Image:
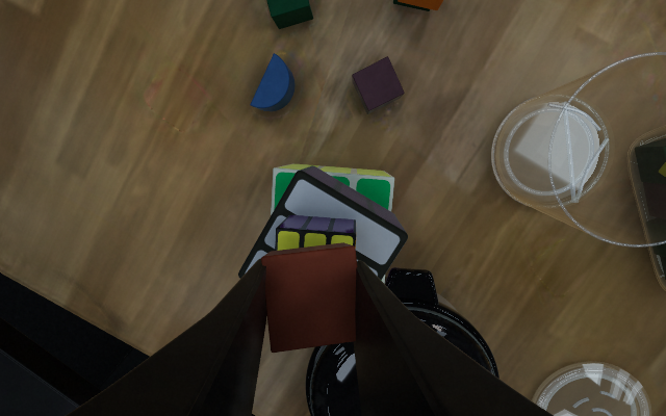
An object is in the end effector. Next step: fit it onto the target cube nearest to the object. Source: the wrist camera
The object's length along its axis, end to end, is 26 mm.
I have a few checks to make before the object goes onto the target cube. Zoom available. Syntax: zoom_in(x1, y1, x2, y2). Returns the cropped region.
zoom_in(230, 200, 410, 380)
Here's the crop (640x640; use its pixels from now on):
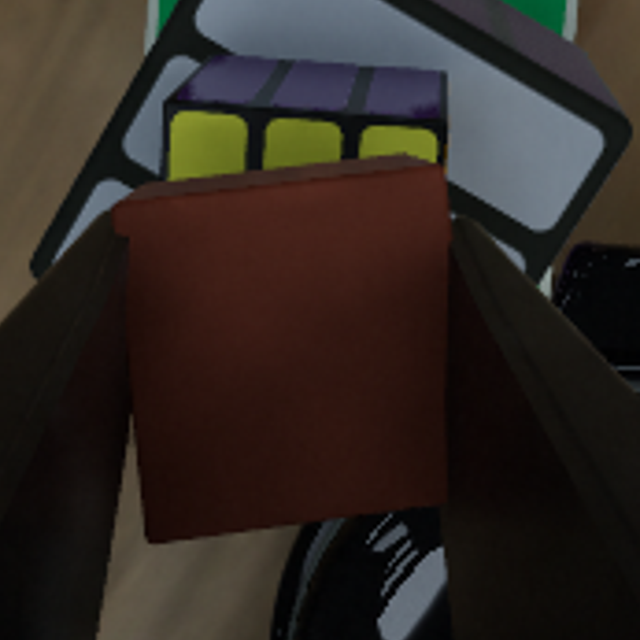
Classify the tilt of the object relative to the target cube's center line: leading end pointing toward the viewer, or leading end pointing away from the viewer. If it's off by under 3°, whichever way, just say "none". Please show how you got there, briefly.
Leading end at [289, 303]
20 mm back along its center line: [295, 340]
If it were straight, that would be at [262, 390]
The difference has a component of 55.7 px toward the viewer
At about 11.92 px/mm, that's 55.7 / 11.92 = 4.7 mm
Its tail end leans asin(4.7 / 20) = 14° that way, so its leading end points away from the viewer
So: away
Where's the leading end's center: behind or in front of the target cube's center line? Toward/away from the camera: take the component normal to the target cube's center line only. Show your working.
Leading end at [289, 303], target cube at [297, 249]
Gap along the axis ≈ 9.2 mm
Pushed straight on, it lands at [299, 271]
Its miss has a component of 20.1 px away from the viewer
Scale that way ≈ 9.54 px/mm
Offset = 20.1 / 9.54 = 2.1 mm
So: behind
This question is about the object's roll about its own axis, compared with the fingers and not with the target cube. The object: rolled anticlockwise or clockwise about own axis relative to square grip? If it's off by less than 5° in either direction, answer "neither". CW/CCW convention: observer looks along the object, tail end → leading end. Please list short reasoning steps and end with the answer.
Across its leading end, its midline runs from [153, 320] to [424, 286]
Square in the fingers, that would run from [152, 300] to [424, 306]
So it's rolled about 8° anticlockwise
So: anticlockwise
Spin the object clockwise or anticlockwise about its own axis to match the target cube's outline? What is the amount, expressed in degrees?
10° clockwise
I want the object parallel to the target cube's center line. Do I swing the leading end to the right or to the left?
right
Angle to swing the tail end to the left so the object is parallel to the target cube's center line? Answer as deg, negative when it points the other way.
+4
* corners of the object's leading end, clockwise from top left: [138, 183], [408, 151], [439, 422], [167, 459]
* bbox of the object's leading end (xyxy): [138, 151, 439, 459]
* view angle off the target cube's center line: 19°
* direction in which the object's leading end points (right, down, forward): [-0.08, 0.06, 1.00]
